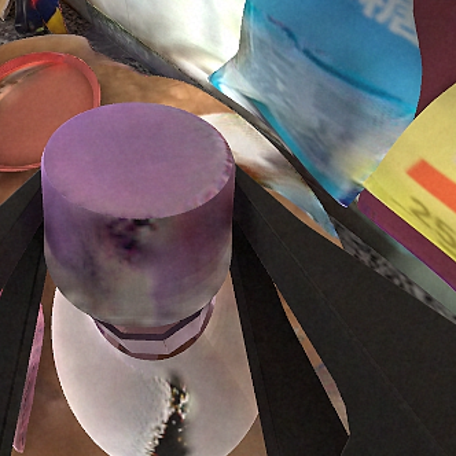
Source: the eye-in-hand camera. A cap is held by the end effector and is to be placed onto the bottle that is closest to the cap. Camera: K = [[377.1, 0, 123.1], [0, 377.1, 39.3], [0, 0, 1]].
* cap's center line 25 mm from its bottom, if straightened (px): [125, 193]
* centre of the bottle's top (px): [142, 251]

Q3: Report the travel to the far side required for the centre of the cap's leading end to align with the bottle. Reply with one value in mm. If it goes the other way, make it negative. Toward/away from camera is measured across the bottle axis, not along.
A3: 0
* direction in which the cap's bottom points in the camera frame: [0.01, 0.94, 0.33]
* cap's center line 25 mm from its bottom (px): [137, 155]

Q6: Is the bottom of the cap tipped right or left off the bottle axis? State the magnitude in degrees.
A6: left, 13 degrees

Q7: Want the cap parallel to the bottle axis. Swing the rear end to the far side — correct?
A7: no

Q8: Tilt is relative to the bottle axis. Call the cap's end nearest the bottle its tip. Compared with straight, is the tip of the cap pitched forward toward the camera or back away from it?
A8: The tip is pitched forward toward the camera.
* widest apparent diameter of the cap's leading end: 187 px
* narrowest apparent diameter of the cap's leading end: 156 px
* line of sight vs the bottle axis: 17 degrees
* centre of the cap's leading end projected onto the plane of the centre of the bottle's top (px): [142, 251]
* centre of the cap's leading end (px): [137, 233]
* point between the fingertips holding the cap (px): [136, 180]
